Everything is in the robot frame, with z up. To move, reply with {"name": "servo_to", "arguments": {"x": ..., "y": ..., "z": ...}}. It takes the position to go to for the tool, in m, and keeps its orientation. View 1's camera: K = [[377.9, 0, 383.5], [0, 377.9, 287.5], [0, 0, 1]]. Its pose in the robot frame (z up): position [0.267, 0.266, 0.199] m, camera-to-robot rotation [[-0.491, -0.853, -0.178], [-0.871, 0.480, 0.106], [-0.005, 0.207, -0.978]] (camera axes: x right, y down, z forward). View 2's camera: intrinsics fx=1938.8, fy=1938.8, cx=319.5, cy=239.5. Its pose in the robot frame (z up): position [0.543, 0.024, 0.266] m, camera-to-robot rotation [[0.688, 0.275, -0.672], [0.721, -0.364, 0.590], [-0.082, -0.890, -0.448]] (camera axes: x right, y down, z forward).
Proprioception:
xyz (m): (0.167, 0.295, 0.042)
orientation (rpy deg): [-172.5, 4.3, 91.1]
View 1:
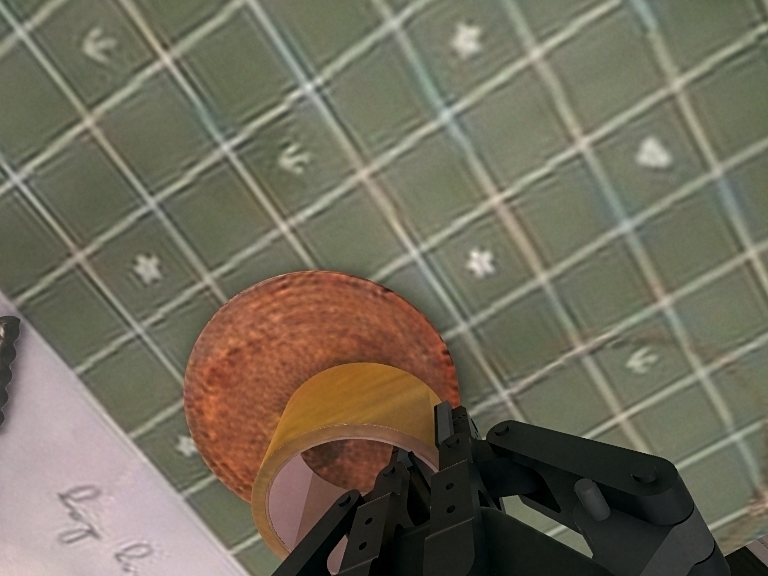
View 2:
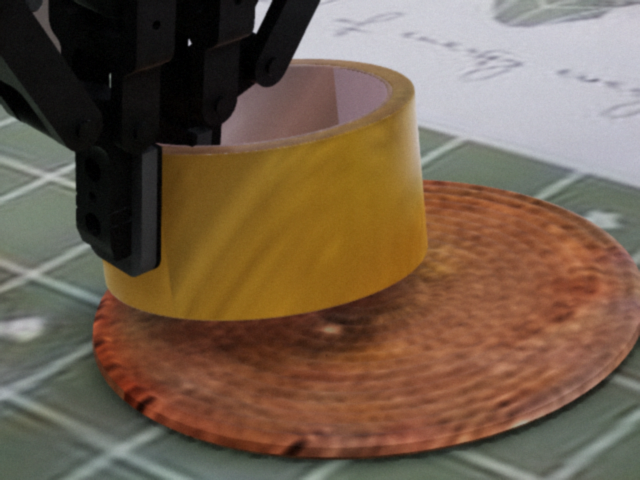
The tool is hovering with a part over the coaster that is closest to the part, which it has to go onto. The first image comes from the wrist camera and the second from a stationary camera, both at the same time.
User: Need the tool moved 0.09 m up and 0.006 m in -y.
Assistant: {"name": "servo_to", "arguments": {"x": 0.167, "y": 0.289, "z": 0.132}}

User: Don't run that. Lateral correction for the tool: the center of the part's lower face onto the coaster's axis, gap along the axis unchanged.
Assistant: {"name": "servo_to", "arguments": {"x": 0.188, "y": 0.312, "z": 0.042}}
